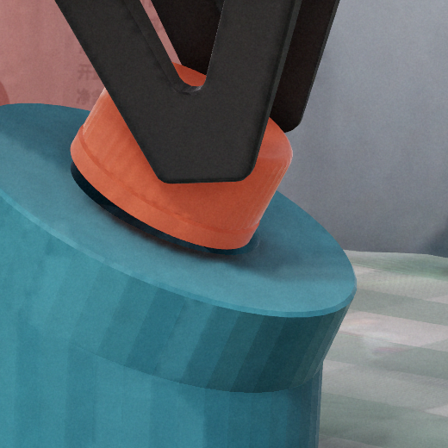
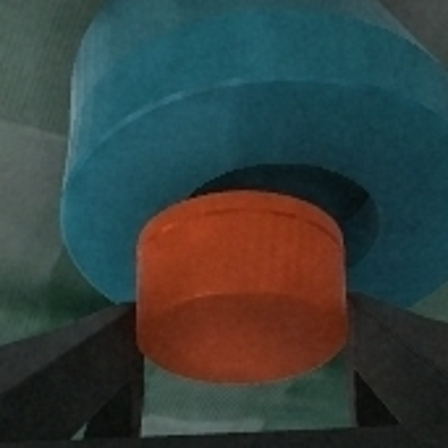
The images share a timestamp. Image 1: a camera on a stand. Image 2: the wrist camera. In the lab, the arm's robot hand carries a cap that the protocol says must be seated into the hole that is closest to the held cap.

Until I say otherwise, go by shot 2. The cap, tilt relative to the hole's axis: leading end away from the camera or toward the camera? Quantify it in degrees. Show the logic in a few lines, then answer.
Leading end at (240, 248)
10 mm back along its center line: (242, 304)
If it were straight, that would be at (242, 301)
The difference has a component of 3.3 px away from the camera
At about 3.61 px/mm, that's 3.3 / 3.61 = 0.9 mm
Its rear end leans asin(0.9 / 10) = 5° that way, so its leading end points toward the camera
=> toward, 5 degrees
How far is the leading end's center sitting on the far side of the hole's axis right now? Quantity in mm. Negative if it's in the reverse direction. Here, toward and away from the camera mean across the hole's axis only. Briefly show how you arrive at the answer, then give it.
Shot 2: leading end at (240, 248), hole at (277, 230)
Shot 1: leading end at (162, 190), hole at (166, 202)
Let g be the gap along the axis, d the offset away from shot 2's camera, and s the offset to the right in shot 2
s ≈ -6.0 mm
In shot 2 it looks 2.5 mm out along the axis: 0.8 g + 0.6 d + 0.01 s = 2.5
In shot 1 it looks -1.4 mm across the axis (right is positive): 0.99 d + 0.15 s = -1.4
Solving: g = 3.6 mm, d = -0.5 mm
=> -0.5
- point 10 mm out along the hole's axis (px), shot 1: (189, 150)
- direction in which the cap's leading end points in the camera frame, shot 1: [-0.49, 0.82, 0.30]
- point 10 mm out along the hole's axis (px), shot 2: (280, 281)
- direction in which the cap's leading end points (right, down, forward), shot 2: [-0.05, -0.76, 0.64]
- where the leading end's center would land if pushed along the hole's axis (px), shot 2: (240, 230)
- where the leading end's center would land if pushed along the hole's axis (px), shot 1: (153, 209)
